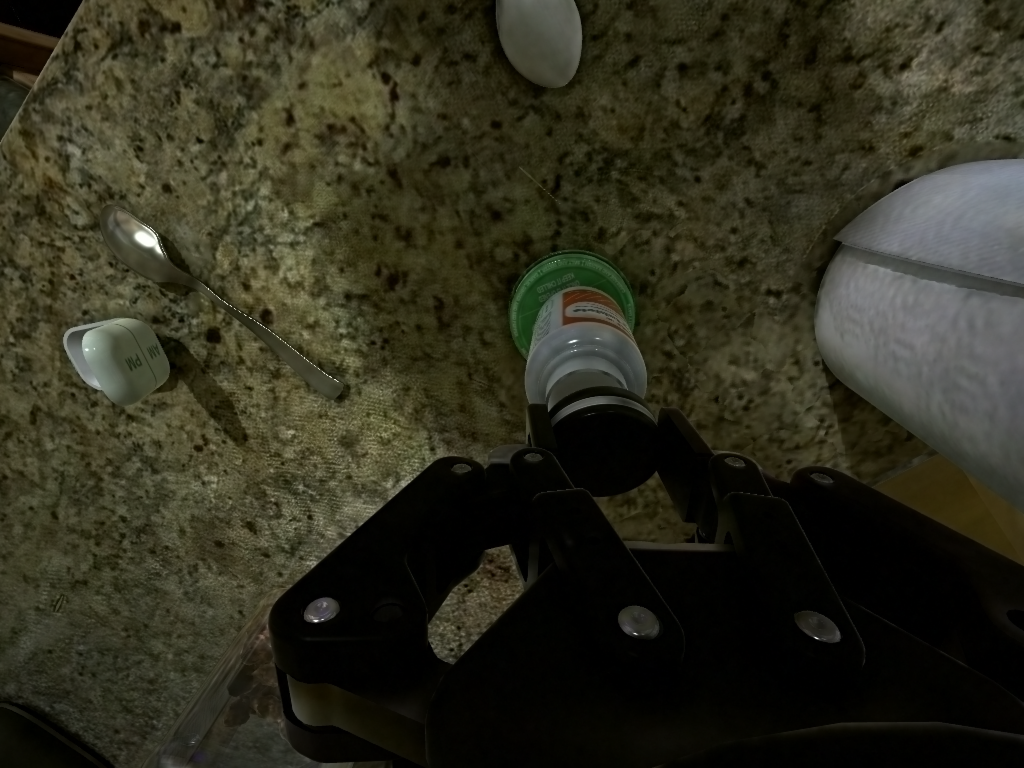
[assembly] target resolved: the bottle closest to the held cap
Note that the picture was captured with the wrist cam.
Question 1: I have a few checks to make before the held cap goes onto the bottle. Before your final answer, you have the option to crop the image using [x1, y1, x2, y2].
[490, 340, 680, 530]
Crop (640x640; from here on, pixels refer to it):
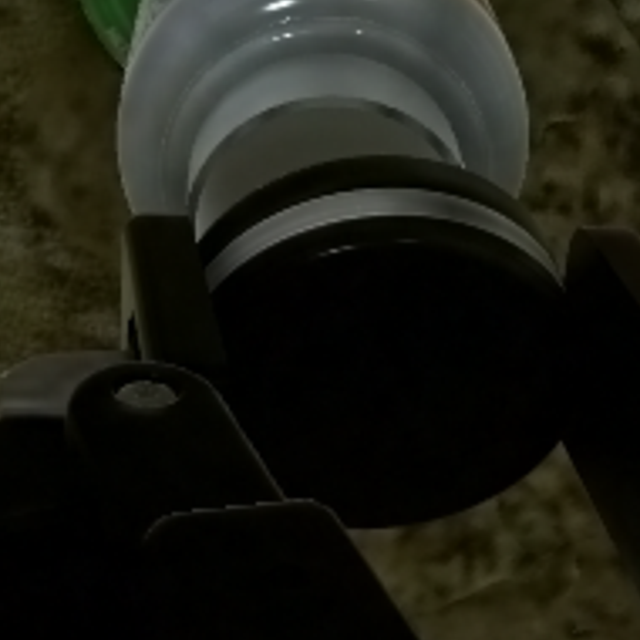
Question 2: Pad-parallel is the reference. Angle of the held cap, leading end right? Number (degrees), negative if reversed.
0
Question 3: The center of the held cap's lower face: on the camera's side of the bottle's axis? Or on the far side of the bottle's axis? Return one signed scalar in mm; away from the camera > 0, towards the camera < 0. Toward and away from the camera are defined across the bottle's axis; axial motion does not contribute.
5
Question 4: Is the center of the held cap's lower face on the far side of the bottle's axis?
Yes
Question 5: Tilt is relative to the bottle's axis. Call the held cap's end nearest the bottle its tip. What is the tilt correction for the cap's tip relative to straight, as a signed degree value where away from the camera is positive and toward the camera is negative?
+14°
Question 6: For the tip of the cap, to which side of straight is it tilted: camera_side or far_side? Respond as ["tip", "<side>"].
["tip", "camera_side"]
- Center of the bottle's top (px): [329, 231]
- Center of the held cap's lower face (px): [363, 304]
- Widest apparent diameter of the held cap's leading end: 383 px
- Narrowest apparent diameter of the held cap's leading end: 282 px
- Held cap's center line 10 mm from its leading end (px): [376, 370]
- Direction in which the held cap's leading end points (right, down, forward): [0.02, -0.59, 0.81]
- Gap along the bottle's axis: 8 mm
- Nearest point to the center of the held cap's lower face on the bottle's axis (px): [332, 265]
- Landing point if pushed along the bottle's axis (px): [358, 268]
